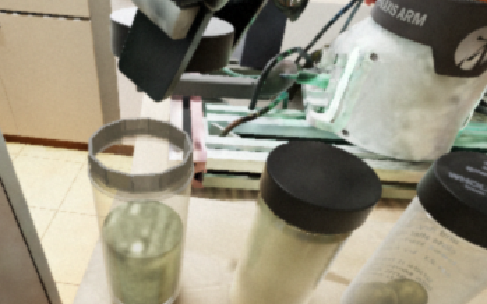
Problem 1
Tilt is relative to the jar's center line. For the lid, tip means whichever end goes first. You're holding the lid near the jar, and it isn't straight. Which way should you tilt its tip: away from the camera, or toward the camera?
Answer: away
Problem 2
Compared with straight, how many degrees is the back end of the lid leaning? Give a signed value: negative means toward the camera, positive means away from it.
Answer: +5°
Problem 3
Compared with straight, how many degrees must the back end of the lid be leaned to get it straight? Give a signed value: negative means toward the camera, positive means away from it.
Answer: -5°
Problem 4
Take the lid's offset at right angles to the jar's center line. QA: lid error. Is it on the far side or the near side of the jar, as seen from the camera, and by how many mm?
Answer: Far side, 28.1 mm
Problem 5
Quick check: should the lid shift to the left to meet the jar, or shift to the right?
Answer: It should shift to the left.
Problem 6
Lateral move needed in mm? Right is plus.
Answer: -12.1 mm
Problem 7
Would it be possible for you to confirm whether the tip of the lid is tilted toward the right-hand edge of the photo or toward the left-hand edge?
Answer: It is tilted toward the left-hand edge.
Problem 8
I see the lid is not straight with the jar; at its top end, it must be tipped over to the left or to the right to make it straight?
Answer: It must be tipped to the left.
